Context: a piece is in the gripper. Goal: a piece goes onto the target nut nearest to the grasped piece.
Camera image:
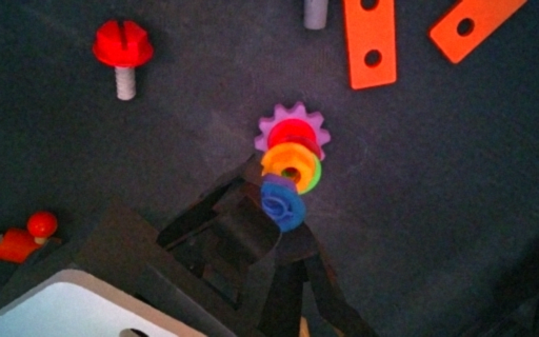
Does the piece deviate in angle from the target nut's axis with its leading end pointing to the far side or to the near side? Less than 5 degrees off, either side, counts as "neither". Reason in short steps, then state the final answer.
Leading end at (275, 192)
10 mm back along its center line: (271, 205)
If it were straight, that would be at (276, 202)
The difference has a component of 2.5 px to the far side
At about 1.68 px/mm, that's 2.5 / 1.68 = 1.5 mm
Its rear end leans asin(1.5 / 10) = 9° that way, so its leading end points to the near side
Answer: near side
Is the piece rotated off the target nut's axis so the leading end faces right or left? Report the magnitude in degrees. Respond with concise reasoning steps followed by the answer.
Leading end at (275, 192)
10 mm back along its center line: (271, 205)
If it were straight, that would be at (276, 202)
The difference has a component of 5.4 px left
At about 1.99 px/mm, that's 5.4 / 1.99 = 2.7 mm
Its rear end leans asin(2.7 / 10) = 16° that way, so its leading end points right
Answer: right, 16 degrees
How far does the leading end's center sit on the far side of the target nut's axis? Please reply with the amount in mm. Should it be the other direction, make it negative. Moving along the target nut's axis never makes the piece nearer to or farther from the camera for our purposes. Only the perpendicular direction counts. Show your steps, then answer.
Leading end at (275, 192), target nut at (290, 177)
Gap along the axis ≈ 28.7 mm
Pushed straight on, it lands at (271, 167)
Its miss has a component of 13.5 px to the near side
Scale that way ≈ 1.49 px/mm
Offset = 13.5 / 1.49 = 9.1 mm
Answer: -9.1
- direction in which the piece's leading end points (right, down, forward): [0.18, -0.62, 0.76]
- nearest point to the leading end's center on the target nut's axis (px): (296, 203)
